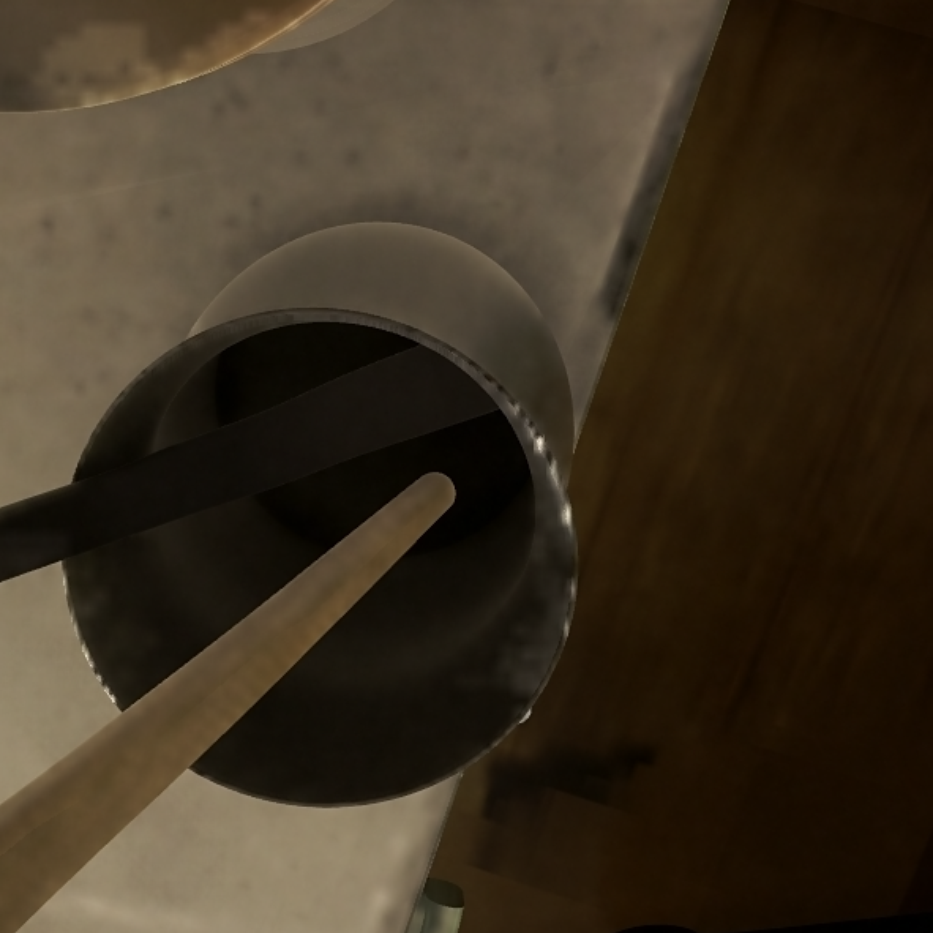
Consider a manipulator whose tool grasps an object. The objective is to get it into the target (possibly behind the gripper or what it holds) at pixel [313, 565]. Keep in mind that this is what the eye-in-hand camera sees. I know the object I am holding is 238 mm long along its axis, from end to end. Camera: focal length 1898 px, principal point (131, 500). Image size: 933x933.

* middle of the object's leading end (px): (436, 491)
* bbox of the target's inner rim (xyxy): [67, 314, 570, 801]
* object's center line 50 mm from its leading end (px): (376, 542)
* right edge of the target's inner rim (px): (572, 578)
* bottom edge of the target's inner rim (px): (307, 802)
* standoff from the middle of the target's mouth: 21.8 mm
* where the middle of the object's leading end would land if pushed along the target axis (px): (442, 460)

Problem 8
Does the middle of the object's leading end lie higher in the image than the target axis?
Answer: yes

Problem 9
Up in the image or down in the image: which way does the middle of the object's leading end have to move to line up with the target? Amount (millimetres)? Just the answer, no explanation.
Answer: down, 17.5 mm

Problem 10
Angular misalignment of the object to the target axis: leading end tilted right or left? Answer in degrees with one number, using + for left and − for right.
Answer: -6

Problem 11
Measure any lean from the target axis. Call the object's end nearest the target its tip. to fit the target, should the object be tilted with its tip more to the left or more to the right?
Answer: left

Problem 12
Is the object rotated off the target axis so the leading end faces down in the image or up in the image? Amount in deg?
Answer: down, 6°

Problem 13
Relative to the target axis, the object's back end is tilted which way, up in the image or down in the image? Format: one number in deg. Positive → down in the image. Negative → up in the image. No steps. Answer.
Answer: -6
